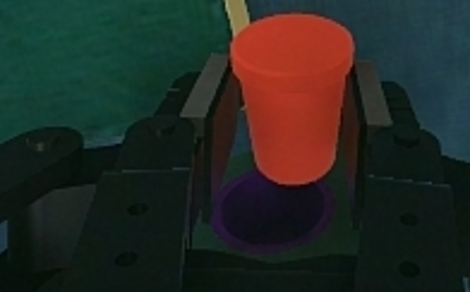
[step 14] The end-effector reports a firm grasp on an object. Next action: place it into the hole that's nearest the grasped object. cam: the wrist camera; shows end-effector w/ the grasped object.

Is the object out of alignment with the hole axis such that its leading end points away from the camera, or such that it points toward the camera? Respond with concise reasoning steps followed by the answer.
Leading end at x=295, y=157
30 mm back along its center line: x=292, y=54
If it were straight, that would be at x=289, y=49
The difference has a component of 4.8 px toward the camera
At about 1.82 px/mm, that's 4.8 / 1.82 = 2.6 mm
Its back end leans asin(2.6 / 30) = 5° that way, so its leading end points away from the camera
=> away
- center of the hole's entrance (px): x=272, y=205
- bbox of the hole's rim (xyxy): [220, 171, 324, 245]
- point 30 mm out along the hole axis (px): x=266, y=103
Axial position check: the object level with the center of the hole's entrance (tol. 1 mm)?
no
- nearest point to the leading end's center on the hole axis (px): x=269, y=155
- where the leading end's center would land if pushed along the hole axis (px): x=298, y=208
